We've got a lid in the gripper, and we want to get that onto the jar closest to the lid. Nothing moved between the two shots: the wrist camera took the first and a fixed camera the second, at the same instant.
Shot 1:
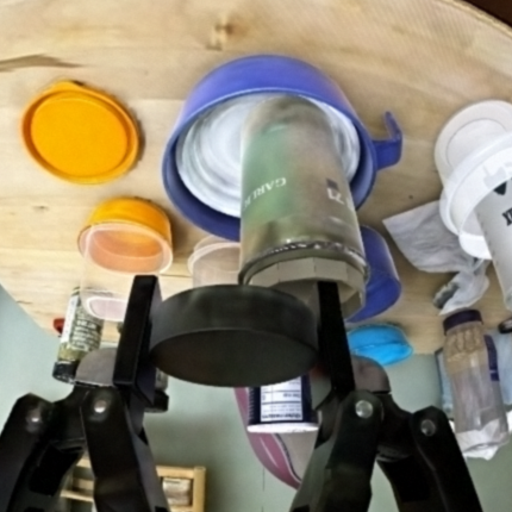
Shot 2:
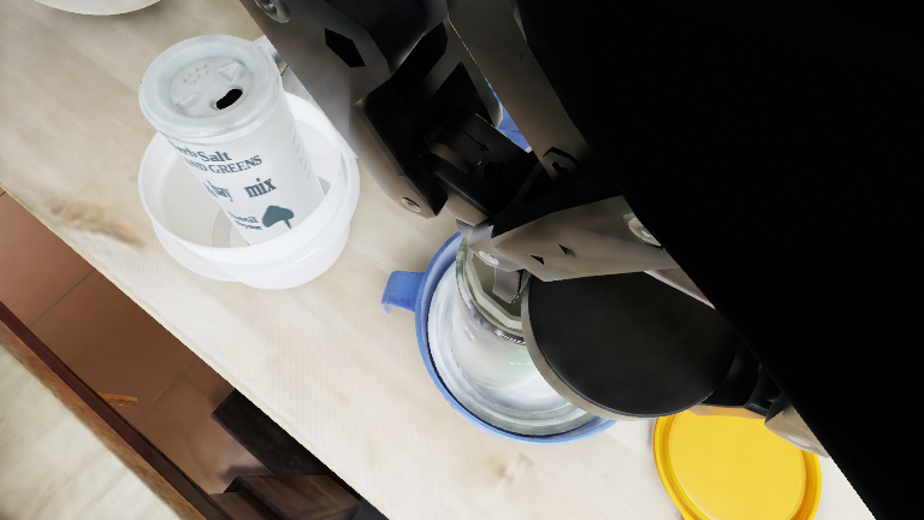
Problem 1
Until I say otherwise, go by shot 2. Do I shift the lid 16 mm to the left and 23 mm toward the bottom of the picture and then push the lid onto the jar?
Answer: Not yet. That move goes the wrong way. Tilt the lid's tail end 2° to the right and 3° toward the top of the picture, pivoting on its leading end. Shift the lid 16 mm to the left and 23 mm toward the top of the picture. Then push it straight on.
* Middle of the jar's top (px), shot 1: [306, 307]
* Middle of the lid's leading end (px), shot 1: [234, 327]
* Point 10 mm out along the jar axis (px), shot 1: [308, 334]
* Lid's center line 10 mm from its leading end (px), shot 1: [233, 358]
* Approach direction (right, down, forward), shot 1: [0.02, -0.88, 0.48]
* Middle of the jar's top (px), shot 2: [540, 256]
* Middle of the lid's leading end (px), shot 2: [617, 319]
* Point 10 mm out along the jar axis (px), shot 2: [547, 241]
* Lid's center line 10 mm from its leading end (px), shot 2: [630, 309]
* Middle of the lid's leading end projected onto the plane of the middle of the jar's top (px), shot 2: [602, 332]
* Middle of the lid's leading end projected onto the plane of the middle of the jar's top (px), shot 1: [235, 291]
